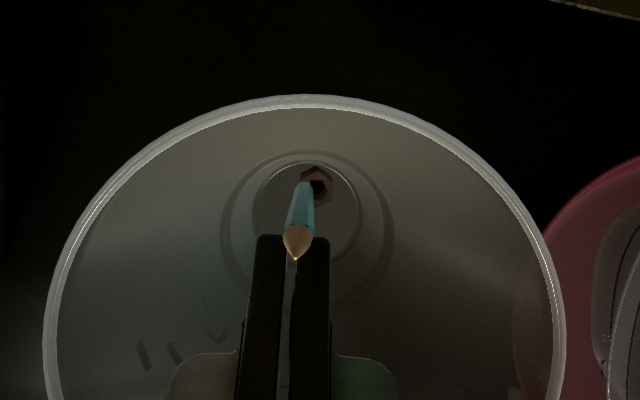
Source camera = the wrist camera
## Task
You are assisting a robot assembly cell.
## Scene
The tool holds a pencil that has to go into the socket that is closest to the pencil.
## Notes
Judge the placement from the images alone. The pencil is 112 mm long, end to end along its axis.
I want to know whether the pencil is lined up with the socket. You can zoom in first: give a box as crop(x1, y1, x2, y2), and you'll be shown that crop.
crop(250, 140, 350, 240)
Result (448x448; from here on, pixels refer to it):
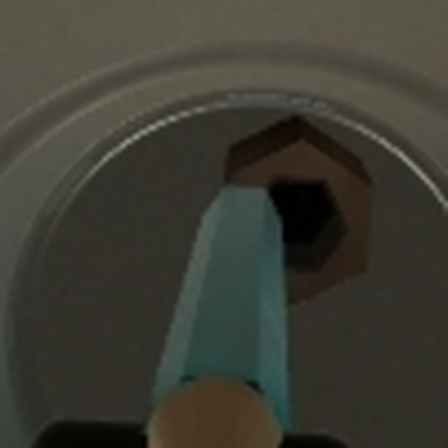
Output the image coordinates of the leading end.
(242, 220)
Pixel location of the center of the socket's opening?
(296, 224)
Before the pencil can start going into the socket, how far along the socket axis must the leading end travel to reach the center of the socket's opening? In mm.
Can't tell exactly when looking along the axis: probably 21 to 45 mm. A side view would help.
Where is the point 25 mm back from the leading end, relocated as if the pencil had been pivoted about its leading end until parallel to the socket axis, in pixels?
(240, 257)
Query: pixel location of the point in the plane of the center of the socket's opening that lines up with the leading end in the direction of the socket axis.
(243, 191)
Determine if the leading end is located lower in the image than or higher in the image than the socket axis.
higher
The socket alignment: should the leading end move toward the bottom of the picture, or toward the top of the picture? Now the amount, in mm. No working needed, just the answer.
down, 3.4 mm
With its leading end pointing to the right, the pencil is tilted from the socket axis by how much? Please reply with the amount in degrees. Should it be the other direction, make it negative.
0
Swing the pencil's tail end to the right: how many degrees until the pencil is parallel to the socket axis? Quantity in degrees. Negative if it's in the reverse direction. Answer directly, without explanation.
0
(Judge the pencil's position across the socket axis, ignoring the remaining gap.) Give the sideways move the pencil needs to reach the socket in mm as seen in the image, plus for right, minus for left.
+5.4 mm
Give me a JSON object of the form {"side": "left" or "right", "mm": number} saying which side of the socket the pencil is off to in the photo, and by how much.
{"side": "left", "mm": 5.4}
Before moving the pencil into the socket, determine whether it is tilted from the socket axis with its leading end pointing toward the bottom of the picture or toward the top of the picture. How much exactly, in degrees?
up, 1 deg
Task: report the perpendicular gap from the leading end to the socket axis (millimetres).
6.4 mm
